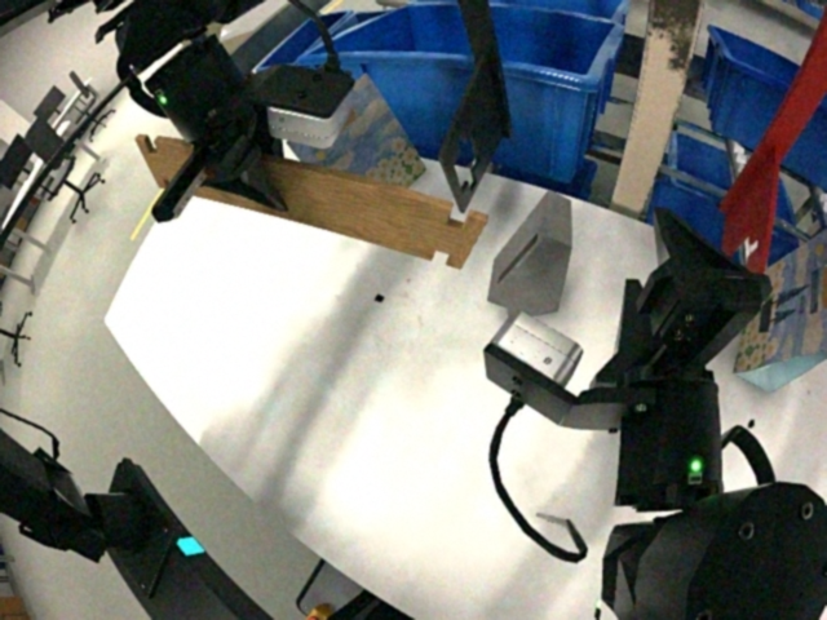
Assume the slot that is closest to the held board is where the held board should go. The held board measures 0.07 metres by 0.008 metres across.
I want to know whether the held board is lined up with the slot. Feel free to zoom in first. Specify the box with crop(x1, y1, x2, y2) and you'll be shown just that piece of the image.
crop(230, 50, 650, 470)
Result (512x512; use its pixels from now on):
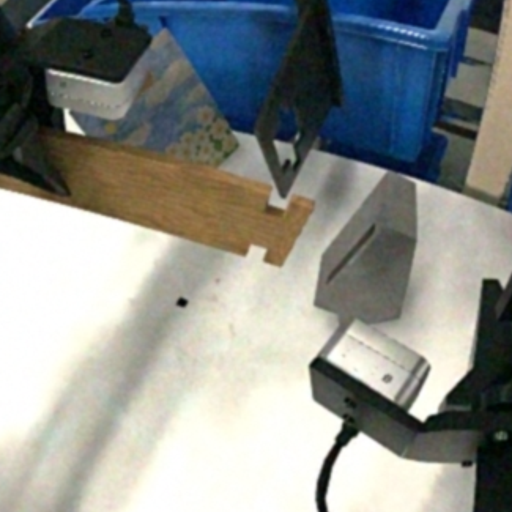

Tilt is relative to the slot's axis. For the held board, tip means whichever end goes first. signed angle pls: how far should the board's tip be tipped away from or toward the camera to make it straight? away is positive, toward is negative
+3°

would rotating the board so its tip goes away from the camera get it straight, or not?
yes

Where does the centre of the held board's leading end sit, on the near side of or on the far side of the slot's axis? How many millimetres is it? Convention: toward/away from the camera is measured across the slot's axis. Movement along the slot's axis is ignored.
Can't tell exactly from this view: somewhere between 9.0 mm to the near side and 5.0 mm to the far side. I'd look again from closer, or from another side.
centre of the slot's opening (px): (348, 256)
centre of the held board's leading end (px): (297, 237)
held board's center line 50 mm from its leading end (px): (221, 213)
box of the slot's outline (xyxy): [326, 223, 375, 284]
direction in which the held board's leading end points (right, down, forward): [0.96, 0.29, 0.04]
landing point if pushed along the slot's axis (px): (349, 257)
